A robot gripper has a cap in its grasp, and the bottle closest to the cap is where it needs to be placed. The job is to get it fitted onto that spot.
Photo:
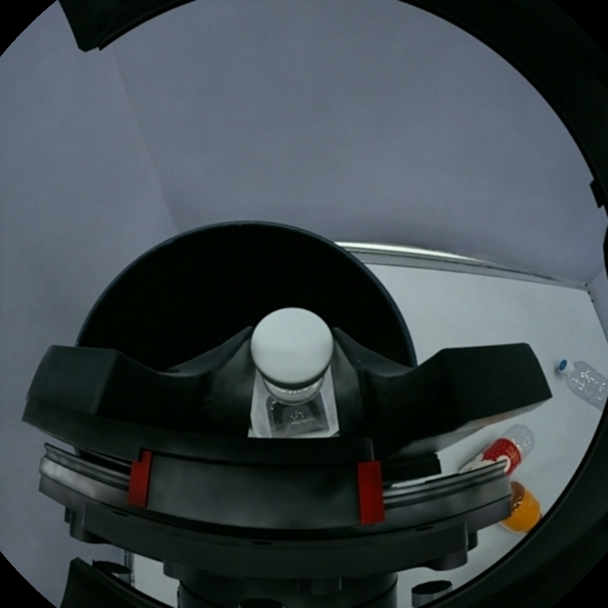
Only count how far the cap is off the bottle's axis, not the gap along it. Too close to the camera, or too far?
Too close.

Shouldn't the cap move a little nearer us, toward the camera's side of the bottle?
No
